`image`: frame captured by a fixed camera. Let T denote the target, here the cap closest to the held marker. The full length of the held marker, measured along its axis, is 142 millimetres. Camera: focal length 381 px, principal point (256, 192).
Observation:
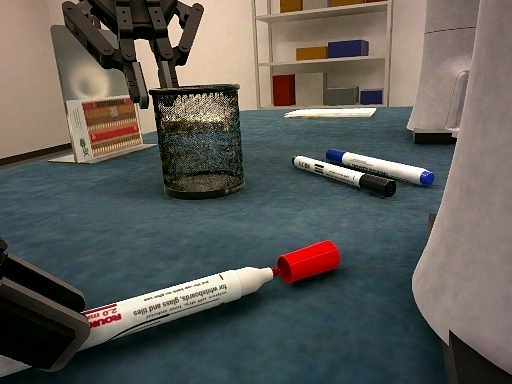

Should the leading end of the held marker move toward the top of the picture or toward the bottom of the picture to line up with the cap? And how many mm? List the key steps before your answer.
Leading end at (279, 270), cap at (284, 269)
Gap along the axis ≈ 4.0 mm
Pushed straight in, it lands at (286, 268)
Its miss has a component of 0.5 px toward the top of the picture
Scale that way ≈ 1.9 px/mm
Offset = 0.5 / 1.9 = 0.3 mm
Answer: 0.3 mm down

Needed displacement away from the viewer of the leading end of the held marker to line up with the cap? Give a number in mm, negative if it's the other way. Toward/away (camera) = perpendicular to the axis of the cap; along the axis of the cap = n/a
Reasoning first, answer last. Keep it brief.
Leading end at (279, 270), cap at (284, 269)
Gap along the axis ≈ 4.0 mm
Pushed straight in, it lands at (286, 268)
Its miss has a component of 2.0 px toward the viewer
Scale that way ≈ 0.87 px/mm
Offset = 2.0 / 0.87 = 2.3 mm
Answer: 2.3

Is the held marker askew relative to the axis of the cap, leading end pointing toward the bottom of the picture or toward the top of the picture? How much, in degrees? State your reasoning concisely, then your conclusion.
Leading end at (279, 270)
50 mm back along its center line: (189, 298)
If it were straight, that would be at (190, 300)
The difference has a component of 2.6 px toward the top of the picture
At about 2.17 px/mm, that's 2.6 / 2.17 = 1.2 mm
Its rear end leans asin(1.2 / 50) = 1° that way, so its leading end points toward the bottom of the picture
Answer: 1 deg down

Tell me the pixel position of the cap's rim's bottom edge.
(288, 281)

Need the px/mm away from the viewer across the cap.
0.9

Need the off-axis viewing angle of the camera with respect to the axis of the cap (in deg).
62

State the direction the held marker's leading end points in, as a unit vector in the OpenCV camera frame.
[0.88, -0.17, 0.45]
